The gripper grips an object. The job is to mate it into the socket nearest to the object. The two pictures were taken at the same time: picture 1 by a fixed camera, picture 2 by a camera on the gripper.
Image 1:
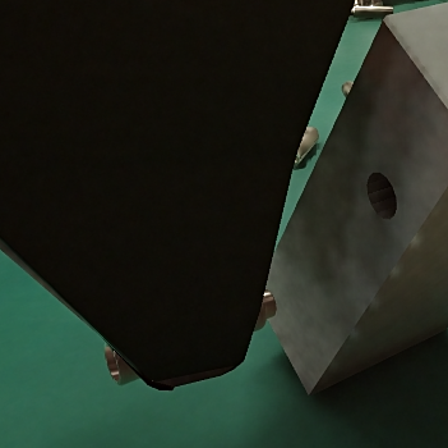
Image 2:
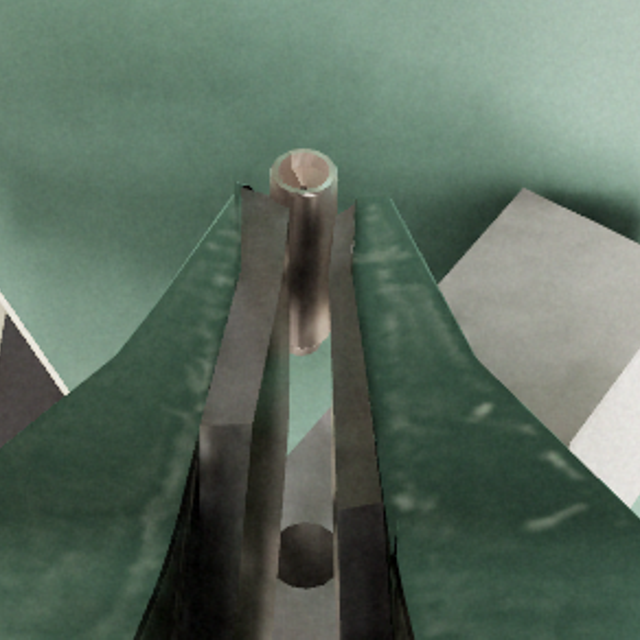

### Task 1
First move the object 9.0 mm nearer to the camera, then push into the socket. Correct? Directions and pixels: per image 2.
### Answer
Yes. It's already straight, so go ahead.
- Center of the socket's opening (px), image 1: (381, 195)
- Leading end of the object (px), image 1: (270, 301)
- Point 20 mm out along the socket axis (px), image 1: (254, 241)
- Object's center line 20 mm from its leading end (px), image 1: (120, 360)
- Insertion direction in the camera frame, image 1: [0.79, -0.22, 0.57]
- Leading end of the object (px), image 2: (300, 341)
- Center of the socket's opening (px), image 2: (305, 555)
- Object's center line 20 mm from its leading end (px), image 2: (303, 179)
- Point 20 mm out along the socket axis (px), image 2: (303, 416)
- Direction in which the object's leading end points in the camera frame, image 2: [-0.01, 0.79, 0.61]
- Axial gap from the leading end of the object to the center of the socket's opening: 18.7 mm
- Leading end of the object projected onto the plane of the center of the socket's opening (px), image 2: (302, 470)
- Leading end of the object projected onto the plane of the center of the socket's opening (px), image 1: (385, 255)
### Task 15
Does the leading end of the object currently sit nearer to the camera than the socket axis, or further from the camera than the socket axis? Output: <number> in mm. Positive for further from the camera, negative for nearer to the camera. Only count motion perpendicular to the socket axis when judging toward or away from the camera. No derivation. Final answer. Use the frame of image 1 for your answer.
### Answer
4.5
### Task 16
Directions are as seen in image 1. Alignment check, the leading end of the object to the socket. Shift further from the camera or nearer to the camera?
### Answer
Nearer
